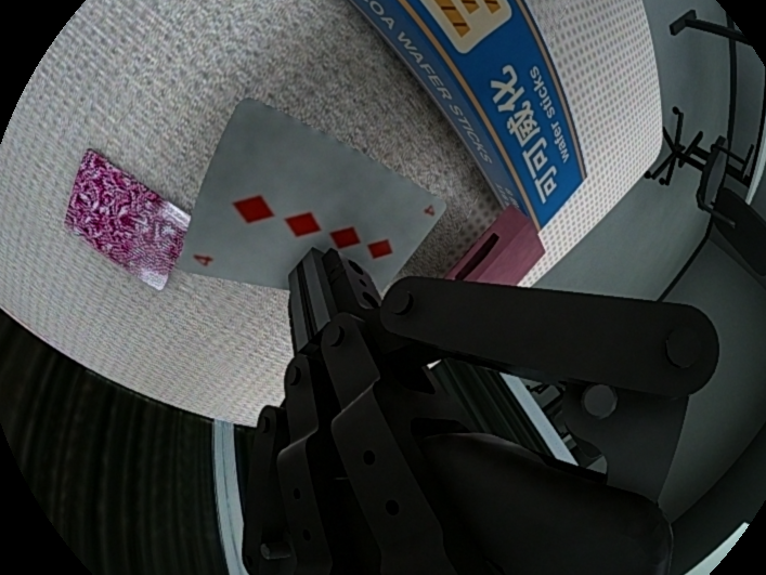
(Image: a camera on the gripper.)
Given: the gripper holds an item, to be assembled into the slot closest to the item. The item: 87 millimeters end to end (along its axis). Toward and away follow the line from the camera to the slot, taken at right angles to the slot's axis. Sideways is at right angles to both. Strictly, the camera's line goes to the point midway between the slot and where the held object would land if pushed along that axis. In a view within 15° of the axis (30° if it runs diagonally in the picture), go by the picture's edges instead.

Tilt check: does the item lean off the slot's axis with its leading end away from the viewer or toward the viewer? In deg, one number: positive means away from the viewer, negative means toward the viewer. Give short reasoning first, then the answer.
If it were straight, the item would be seen about 37° from end-on
It's seen about 43° from end-on
Its rear end leans 43 - 37 = 6° away from the viewer, so its leading end points toward the viewer
Final answer: -6

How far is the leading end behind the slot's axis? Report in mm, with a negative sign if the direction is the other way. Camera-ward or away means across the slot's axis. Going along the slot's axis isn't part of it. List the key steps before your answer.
Leading end at (409, 257), slot at (458, 279)
Gap along the axis ≈ 37.5 mm
Pushed straight in, it lands at (446, 274)
Its miss has a component of 12.7 px away from the viewer
Scale that way ≈ 1.65 px/mm
Offset = 12.7 / 1.65 = 7.7 mm
Final answer: 7.7

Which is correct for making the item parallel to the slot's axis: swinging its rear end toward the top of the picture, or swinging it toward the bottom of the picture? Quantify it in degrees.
Up, 4 degrees

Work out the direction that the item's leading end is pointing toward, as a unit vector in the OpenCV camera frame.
[0.66, 0.15, 0.73]

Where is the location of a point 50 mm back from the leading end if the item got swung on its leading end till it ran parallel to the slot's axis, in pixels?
(320, 217)
